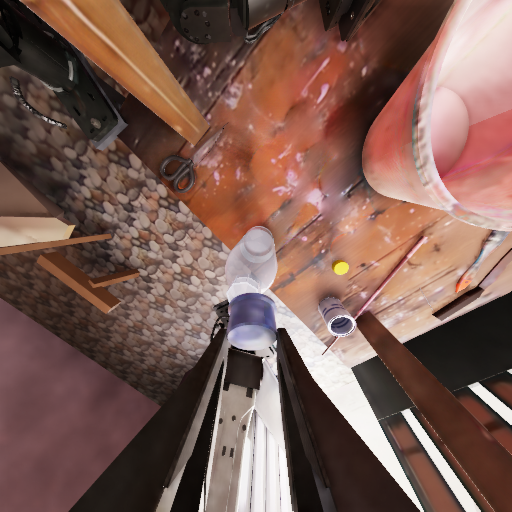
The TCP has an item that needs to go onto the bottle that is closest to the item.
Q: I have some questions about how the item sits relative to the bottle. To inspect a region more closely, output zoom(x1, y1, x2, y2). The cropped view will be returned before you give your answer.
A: zoom(200, 260, 310, 370)
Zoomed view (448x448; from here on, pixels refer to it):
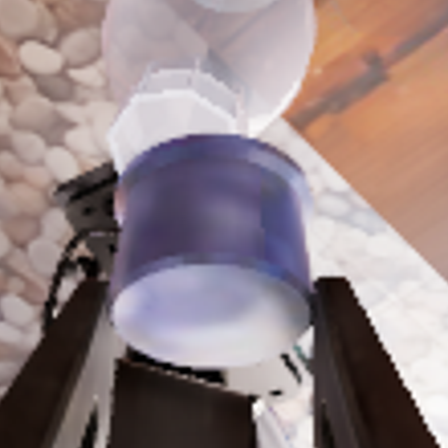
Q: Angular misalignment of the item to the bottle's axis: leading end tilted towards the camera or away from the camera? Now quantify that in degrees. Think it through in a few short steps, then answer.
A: If it were straight, the item would be seen about 38° from end-on
It's seen about 54° from end-on
Its rear end leans 54 - 38 = 16° away from the camera, so its leading end points towards the camera
Final answer: Towards, 16°
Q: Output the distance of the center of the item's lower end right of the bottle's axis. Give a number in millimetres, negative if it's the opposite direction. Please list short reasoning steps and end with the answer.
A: Leading end at x=214, y=200, bottle at x=176, y=149
Gap along the axis ≈ 16.3 mm
Pushed straight on, it lands at x=222, y=146
Its miss has a component of 44.6 px right
Scale that way ≈ 5.12 px/mm
Offset = 44.6 / 5.12 = 8.7 mm
Final answer: 8.7
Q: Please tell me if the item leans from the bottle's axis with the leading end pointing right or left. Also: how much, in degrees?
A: Left, 7°
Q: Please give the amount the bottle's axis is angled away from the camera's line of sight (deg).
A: 35°
